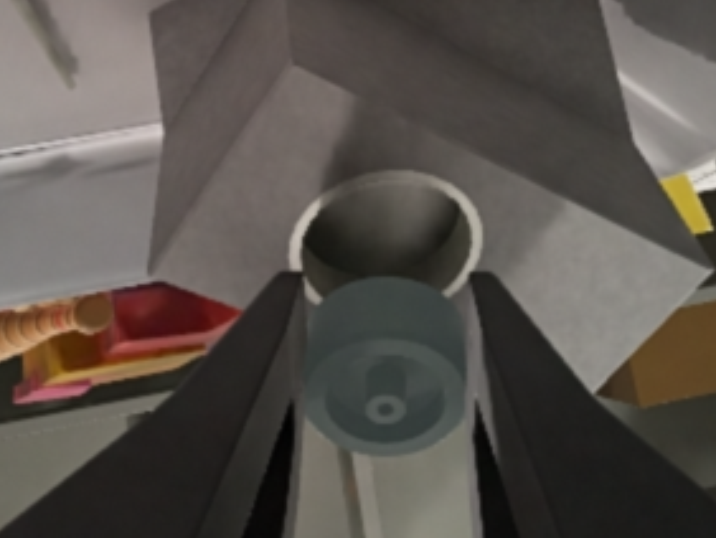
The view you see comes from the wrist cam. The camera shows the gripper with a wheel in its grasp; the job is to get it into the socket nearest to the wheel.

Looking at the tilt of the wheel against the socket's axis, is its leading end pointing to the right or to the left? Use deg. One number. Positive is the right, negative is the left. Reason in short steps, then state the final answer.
Leading end at (386, 336)
10 mm back along its center line: (385, 393)
If it were straight, that would be at (397, 396)
The difference has a component of 10.9 px to the left
At about 8.24 px/mm, that's 10.9 / 8.24 = 1.3 mm
Its back end leans asin(1.3 / 10) = 7° that way, so its leading end points to the right
Final answer: +7
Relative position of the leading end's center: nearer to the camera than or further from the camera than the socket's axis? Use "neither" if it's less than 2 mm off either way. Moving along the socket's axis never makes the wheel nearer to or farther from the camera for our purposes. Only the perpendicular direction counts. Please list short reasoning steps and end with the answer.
Leading end at (386, 336), socket at (387, 249)
Gap along the axis ≈ 2.7 mm
Pushed straight in, it lands at (383, 321)
Its miss has a component of 69.1 px further from the camera
Scale that way ≈ 5.71 px/mm
Offset = 69.1 / 5.71 = 12.1 mm
Final answer: further
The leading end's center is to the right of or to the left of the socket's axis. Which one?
left
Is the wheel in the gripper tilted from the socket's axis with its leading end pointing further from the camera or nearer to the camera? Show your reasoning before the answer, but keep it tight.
If it were straight, the wheel would be seen about 46° from end-on
It's seen about 43° from end-on
Its back end leans 46 - 43 = 3° nearer to the camera, so its leading end points further from the camera
Final answer: further
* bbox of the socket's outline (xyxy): [301, 179, 471, 314]
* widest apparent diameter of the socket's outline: 173 px
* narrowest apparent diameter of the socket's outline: 131 px
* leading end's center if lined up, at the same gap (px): (390, 264)
